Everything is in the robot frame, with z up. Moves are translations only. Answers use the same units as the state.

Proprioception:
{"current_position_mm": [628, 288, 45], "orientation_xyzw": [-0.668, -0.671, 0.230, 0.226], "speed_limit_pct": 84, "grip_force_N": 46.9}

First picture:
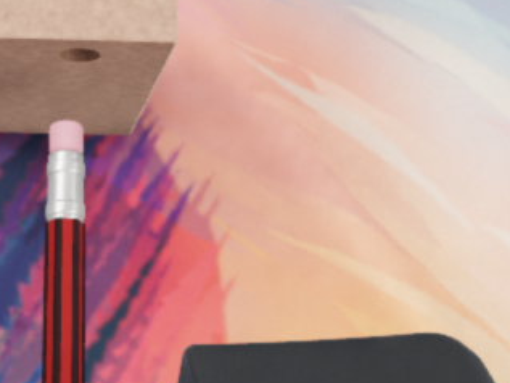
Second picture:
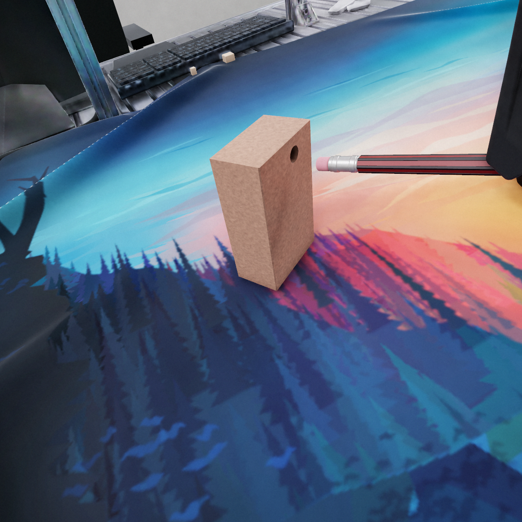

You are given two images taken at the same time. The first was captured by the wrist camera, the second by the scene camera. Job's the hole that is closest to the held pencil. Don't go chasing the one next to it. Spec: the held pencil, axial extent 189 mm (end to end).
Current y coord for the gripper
288 mm
